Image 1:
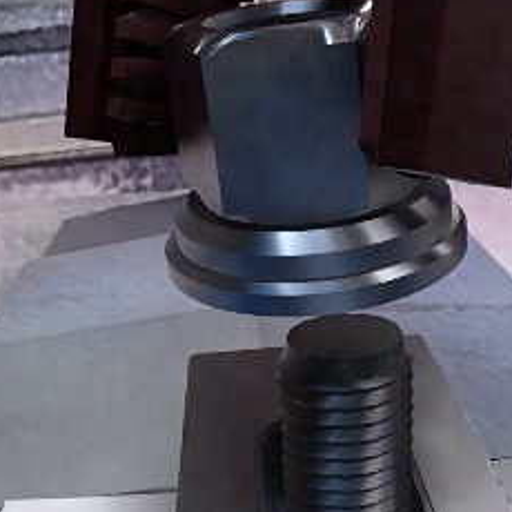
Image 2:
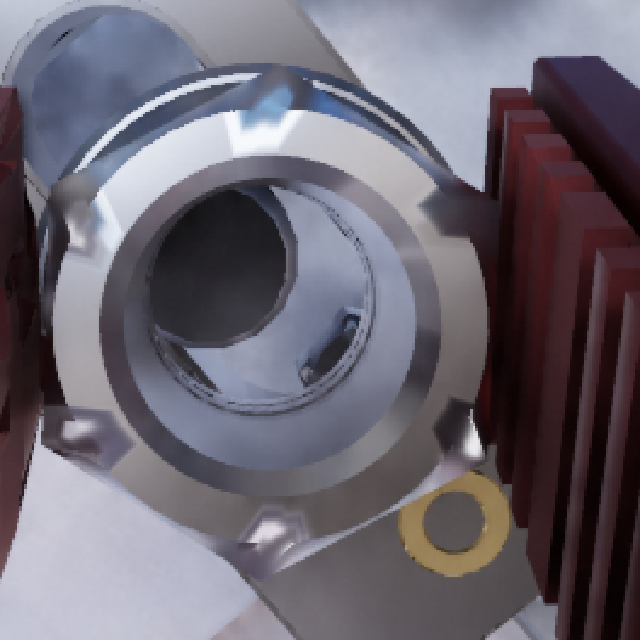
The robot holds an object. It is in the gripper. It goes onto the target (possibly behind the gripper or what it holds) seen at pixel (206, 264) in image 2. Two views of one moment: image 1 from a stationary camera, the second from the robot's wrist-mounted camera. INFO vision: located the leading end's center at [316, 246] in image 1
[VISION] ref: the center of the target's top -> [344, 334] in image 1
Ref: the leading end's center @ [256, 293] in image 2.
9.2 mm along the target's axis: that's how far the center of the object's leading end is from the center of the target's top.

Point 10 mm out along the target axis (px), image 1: [340, 244]
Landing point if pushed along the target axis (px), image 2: [250, 273]
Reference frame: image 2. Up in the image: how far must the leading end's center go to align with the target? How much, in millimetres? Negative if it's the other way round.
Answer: 0.7
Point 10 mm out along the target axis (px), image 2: [208, 284]
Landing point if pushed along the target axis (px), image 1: [321, 326]
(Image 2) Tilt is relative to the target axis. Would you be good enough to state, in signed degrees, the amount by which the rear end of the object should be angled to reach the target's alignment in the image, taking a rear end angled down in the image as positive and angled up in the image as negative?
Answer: +6°
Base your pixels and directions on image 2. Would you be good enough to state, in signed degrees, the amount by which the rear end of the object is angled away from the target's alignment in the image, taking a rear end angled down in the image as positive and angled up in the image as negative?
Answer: -6°
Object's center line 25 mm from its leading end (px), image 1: [289, 11]
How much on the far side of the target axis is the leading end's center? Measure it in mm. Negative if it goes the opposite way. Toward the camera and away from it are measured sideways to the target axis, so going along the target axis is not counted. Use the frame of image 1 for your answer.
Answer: 2.5
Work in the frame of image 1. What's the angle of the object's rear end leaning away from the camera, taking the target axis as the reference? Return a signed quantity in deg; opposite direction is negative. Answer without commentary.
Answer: -6
